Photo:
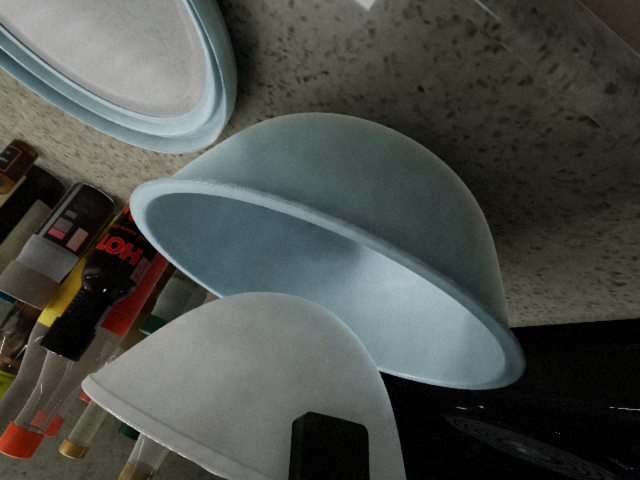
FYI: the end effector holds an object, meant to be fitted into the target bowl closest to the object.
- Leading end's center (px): [310, 309]
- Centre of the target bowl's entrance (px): [311, 305]
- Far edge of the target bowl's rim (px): [298, 335]
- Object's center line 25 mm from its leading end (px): [286, 363]
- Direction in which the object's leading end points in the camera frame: [0.39, -0.83, 0.40]
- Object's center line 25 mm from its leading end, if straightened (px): [286, 363]
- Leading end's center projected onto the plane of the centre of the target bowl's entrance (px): [315, 297]

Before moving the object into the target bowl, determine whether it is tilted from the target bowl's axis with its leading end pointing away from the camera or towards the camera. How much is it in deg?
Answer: 0°

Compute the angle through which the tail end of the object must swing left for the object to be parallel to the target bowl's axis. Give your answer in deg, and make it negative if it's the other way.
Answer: 0

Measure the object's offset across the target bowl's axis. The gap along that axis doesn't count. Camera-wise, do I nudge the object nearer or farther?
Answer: farther

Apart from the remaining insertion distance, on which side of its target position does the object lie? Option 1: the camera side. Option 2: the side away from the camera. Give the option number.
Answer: 1
